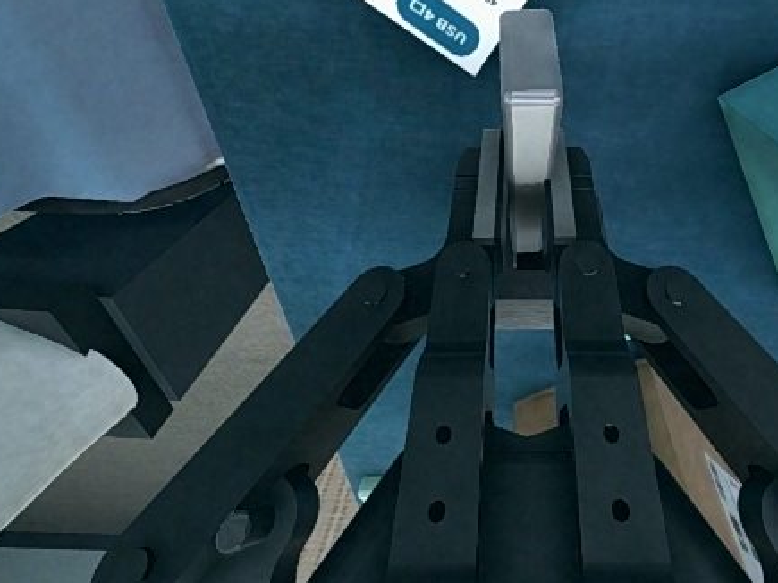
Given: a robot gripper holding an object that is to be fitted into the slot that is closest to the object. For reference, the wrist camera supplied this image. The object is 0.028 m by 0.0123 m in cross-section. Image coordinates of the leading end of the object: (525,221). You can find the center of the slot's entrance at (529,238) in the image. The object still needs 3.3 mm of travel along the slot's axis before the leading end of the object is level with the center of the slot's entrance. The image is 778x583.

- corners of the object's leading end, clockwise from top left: (510,192), (537,191), (542,252), (512,253)
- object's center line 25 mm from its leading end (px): (525,195)
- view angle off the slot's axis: 30°
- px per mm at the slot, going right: 2.4
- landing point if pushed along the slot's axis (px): (525,225)
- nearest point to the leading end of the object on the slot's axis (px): (529,234)
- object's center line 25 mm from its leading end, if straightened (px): (524,184)

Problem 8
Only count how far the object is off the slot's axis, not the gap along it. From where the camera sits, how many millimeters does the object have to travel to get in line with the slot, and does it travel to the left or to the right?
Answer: 2 mm, to the right

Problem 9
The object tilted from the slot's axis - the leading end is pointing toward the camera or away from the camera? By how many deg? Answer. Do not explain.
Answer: away, 11°

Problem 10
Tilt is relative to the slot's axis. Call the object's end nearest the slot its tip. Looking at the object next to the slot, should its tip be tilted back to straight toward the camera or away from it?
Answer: Its tip should be tilted back toward the camera.

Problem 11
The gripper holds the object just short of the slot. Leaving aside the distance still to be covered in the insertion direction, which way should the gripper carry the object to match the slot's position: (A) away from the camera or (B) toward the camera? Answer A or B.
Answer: B

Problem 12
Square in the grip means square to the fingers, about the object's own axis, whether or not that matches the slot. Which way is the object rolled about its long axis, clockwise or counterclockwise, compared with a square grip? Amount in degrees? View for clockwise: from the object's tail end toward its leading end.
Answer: counterclockwise, 2°

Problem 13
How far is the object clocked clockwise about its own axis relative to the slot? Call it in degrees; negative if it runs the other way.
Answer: -2
